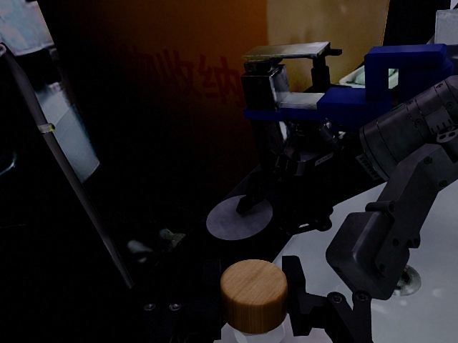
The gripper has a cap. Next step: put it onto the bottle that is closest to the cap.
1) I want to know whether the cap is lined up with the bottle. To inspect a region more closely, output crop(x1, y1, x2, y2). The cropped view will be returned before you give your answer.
crop(200, 243, 300, 343)
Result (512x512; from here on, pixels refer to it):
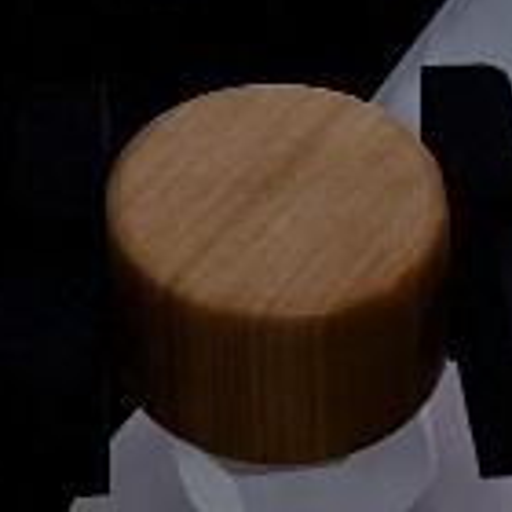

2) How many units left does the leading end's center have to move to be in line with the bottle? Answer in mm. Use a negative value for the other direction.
+0.3

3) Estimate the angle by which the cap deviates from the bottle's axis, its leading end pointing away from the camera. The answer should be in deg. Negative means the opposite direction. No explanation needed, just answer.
-6

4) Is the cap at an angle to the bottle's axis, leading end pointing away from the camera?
no
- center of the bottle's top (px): [283, 355]
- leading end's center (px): [279, 333]
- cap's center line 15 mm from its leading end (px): [274, 200]
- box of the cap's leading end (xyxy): [112, 217, 448, 468]
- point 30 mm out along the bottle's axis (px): [211, 129]
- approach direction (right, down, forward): [0.23, 0.82, 0.53]
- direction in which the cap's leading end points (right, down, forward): [0.05, 0.91, 0.41]
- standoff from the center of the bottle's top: 3.5 mm
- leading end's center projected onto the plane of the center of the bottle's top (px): [286, 357]
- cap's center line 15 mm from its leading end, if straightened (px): [244, 223]
